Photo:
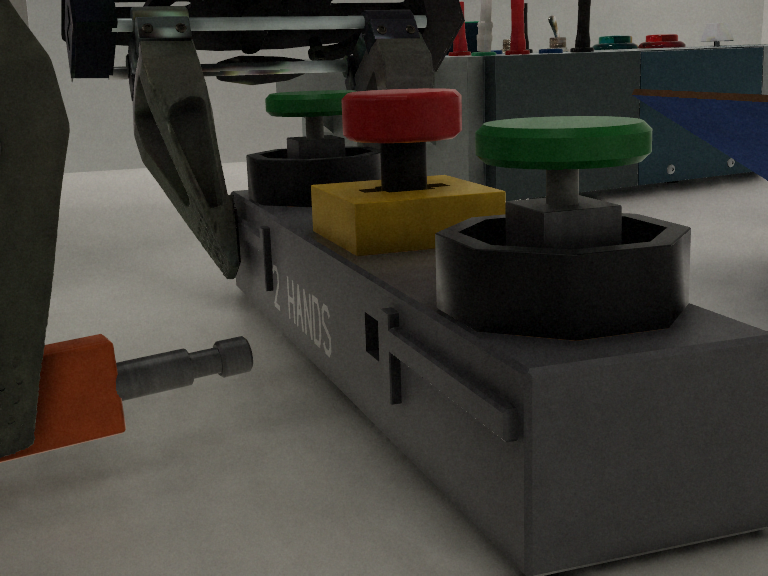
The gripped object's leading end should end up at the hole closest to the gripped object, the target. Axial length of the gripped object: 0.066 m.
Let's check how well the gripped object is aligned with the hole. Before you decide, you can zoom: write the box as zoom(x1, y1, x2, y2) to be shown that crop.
zoom(20, 120, 430, 530)
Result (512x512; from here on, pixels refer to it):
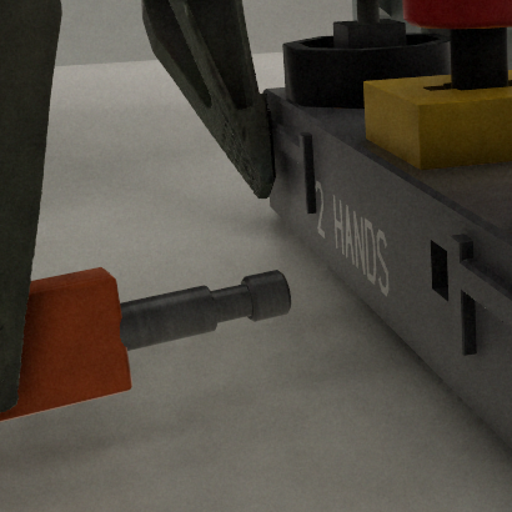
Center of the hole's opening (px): (439, 270)
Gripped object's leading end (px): (284, 291)
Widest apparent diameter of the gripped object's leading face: 46 px
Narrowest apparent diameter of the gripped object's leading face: 13 px
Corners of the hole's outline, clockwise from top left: (430, 239), (446, 251), (449, 302), (432, 288)
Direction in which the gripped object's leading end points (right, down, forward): [0.89, -0.18, 0.42]
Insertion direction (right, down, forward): [0.94, -0.11, 0.31]
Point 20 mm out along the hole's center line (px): (331, 284)
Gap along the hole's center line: 28.6 mm
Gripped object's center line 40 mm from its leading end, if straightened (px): (44, 323)
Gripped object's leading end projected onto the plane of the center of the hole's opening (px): (440, 270)
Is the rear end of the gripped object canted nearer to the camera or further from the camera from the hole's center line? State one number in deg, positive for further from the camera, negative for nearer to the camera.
-6.5
